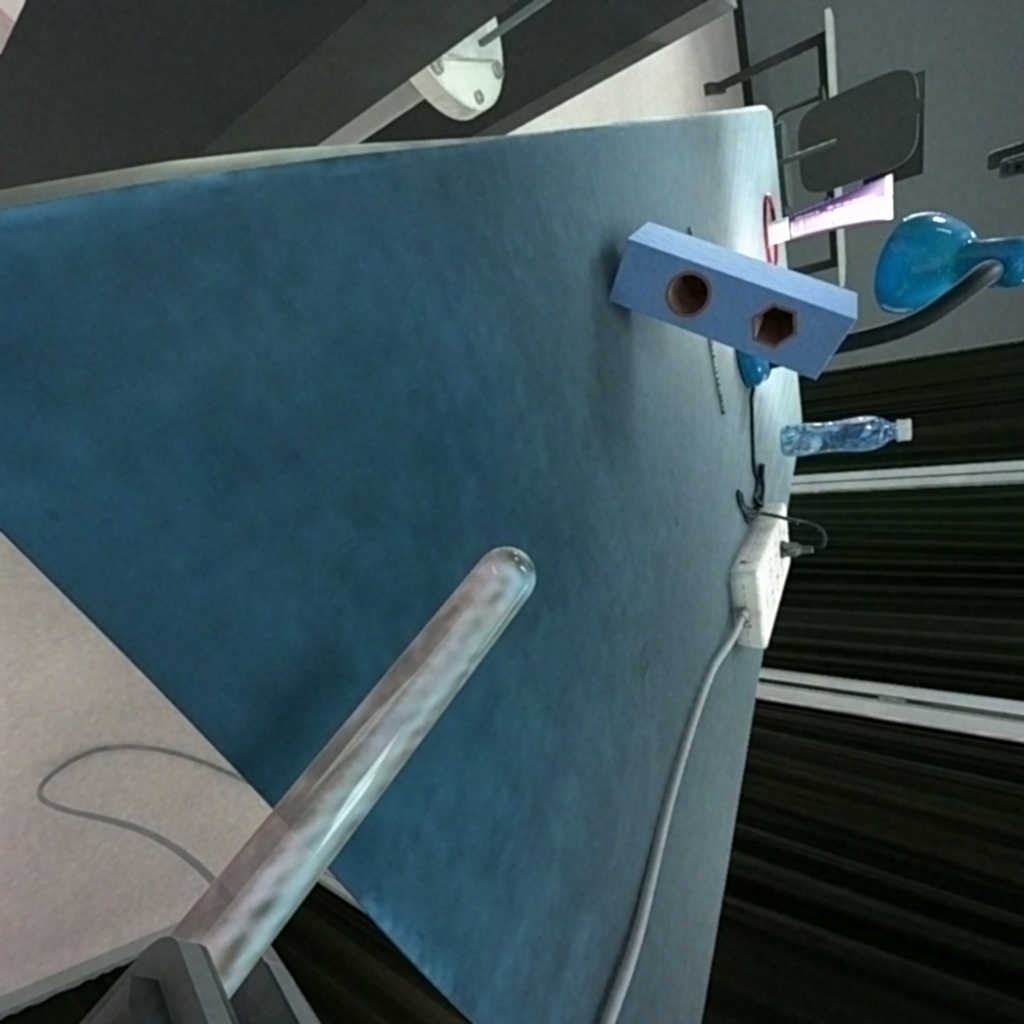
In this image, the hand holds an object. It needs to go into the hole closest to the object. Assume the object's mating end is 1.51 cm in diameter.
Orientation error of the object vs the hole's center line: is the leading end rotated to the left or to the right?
right

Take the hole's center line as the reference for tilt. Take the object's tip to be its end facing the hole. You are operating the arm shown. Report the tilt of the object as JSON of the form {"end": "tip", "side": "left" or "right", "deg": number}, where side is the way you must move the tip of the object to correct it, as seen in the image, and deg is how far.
{"end": "tip", "side": "left", "deg": 9}

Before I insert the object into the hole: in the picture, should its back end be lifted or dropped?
Lifted

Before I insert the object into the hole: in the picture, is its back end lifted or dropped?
Dropped

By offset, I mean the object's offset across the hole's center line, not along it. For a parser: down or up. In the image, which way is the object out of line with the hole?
down

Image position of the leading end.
(522,555)

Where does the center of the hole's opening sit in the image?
(688,294)

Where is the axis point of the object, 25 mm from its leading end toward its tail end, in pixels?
(463,629)

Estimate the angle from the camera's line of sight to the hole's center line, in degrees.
19

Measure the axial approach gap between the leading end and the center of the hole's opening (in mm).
214.3

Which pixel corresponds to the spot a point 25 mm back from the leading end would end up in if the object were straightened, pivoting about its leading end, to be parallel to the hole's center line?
(475,625)

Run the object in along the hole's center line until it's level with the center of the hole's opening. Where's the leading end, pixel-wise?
(694,298)
